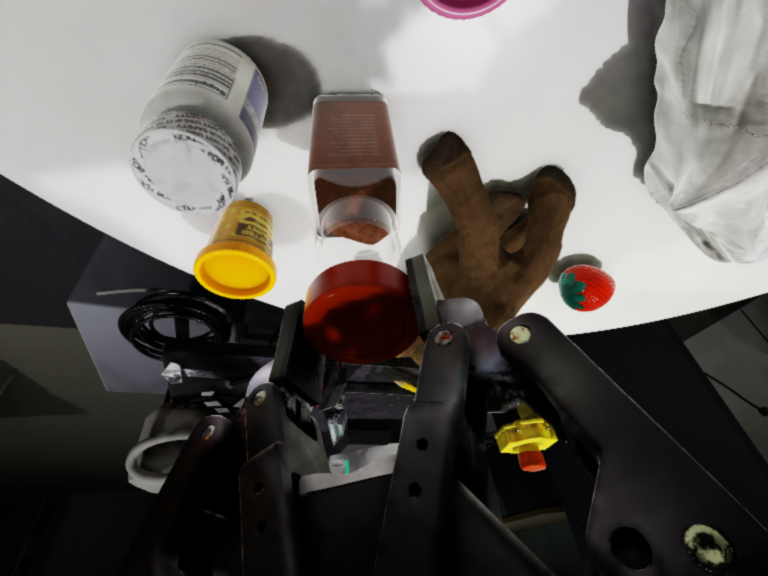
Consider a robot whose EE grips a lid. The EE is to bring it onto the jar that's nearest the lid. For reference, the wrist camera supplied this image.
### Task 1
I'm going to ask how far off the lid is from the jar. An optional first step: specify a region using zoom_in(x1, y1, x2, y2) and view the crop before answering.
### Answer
zoom_in(250, 170, 470, 390)
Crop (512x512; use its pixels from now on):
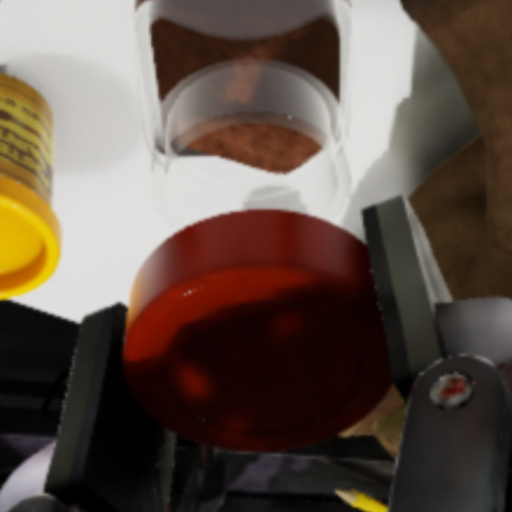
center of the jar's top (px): [252, 189]
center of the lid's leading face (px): [262, 311]
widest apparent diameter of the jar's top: 201 px
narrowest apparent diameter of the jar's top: 141 px
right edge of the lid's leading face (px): [392, 305]
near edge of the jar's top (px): [247, 111]
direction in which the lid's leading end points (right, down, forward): [-0.06, -0.67, 0.74]
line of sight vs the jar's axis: 46.2°
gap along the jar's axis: 29 mm
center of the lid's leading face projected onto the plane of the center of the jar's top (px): [254, 188]

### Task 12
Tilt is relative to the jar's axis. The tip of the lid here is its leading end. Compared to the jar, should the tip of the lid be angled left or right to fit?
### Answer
Left.

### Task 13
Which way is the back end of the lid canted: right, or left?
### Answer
It's canted left.

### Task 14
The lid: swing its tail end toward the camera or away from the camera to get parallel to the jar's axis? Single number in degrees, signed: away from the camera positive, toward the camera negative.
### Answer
9.6

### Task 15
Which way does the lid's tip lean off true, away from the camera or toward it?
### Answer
Away
